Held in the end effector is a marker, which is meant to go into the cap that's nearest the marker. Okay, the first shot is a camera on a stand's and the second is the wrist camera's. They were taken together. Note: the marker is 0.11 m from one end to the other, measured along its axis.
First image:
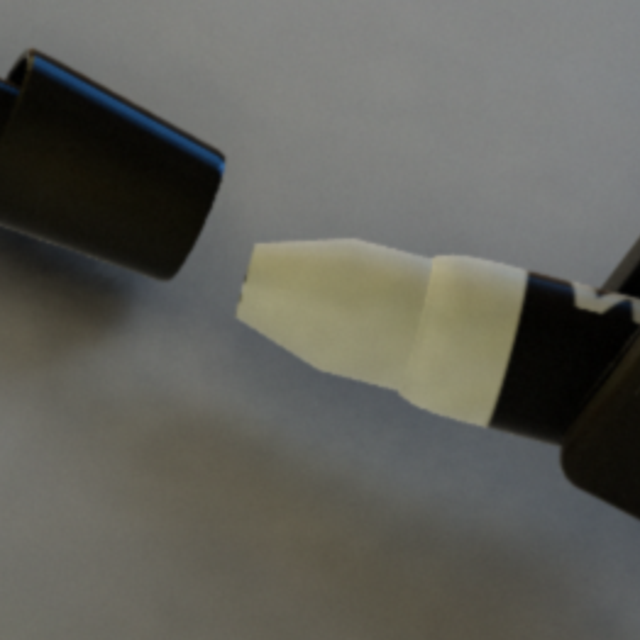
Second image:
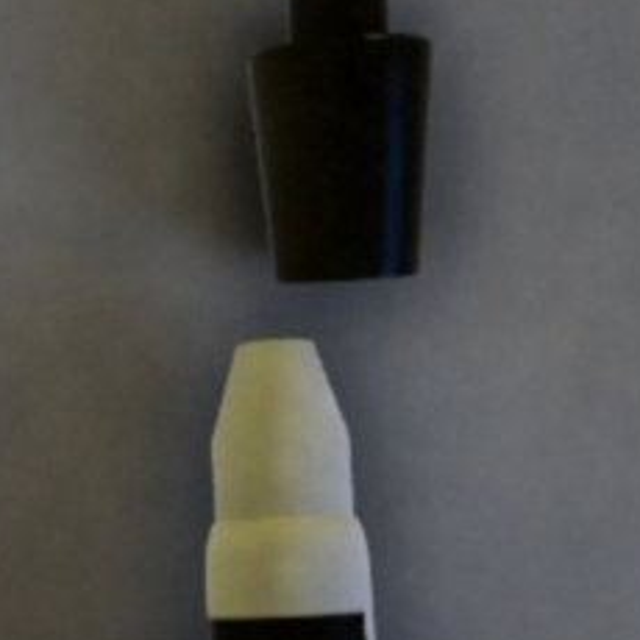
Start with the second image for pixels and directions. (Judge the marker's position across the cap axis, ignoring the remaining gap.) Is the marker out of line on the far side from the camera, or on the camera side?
On the camera side, 2.3 mm.
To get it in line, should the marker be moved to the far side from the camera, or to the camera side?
To the far side from the camera, 2.3 mm.
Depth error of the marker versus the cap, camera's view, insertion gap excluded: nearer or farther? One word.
nearer
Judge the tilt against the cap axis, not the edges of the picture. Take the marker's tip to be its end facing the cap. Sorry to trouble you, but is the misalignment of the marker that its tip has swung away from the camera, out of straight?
Yes
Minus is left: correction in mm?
7.8 mm
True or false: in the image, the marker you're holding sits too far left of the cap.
True
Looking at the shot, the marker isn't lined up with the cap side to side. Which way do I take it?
Right
